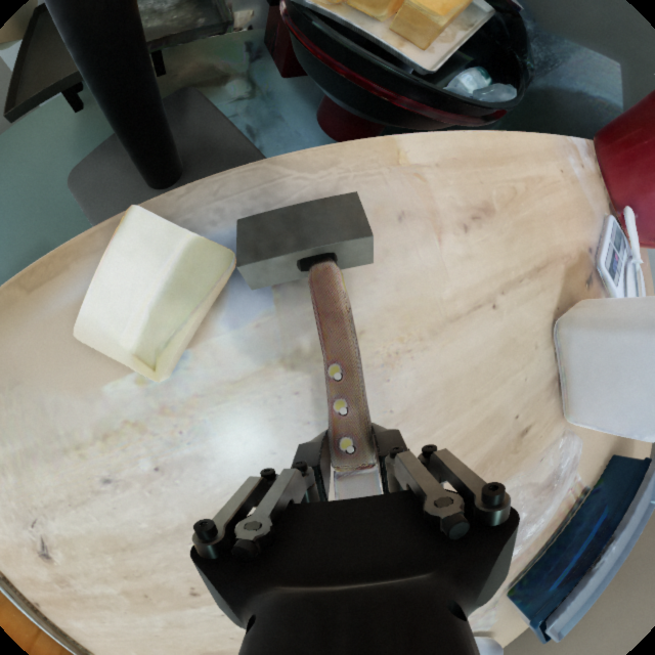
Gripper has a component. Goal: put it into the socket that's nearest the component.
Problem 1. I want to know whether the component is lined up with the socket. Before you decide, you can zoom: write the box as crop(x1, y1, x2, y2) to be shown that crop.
crop(220, 190, 380, 350)
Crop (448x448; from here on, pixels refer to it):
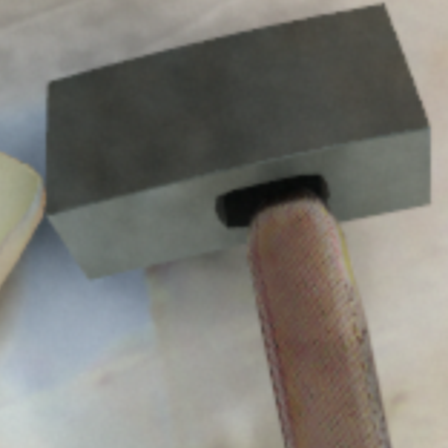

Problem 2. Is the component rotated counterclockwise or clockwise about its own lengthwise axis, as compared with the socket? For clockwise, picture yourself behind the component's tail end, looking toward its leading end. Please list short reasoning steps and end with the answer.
Across its leading end, its midline runs from (259, 206) to (316, 190)
Matched to the socket, that would run from (257, 204) to (317, 193)
So it's rolled about 12° counterclockwise
Answer: counterclockwise

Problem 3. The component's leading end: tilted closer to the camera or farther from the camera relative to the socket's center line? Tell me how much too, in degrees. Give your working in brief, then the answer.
If it were straight, the component would be seen about 52° from end-on
It's seen about 65° from end-on
Its tail end leans 65 - 52 = 13° farther from the camera, so its leading end points closer to the camera
Answer: closer, 13°

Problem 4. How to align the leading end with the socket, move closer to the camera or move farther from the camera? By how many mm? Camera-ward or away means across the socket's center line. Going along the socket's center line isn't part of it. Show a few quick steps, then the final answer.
Leading end at (287, 198), socket at (272, 201)
Gap along the axis ≈ 1.9 mm
Pushed straight in, it lands at (286, 192)
Its miss has a component of 6.4 px closer to the camera
Scale that way ≈ 2.75 px/mm
Offset = 6.4 / 2.75 = 2.3 mm
Answer: farther, 2.3 mm

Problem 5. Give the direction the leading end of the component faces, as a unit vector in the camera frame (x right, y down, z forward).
[-0.17, -0.96, 0.21]

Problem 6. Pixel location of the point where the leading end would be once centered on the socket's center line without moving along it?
(273, 208)
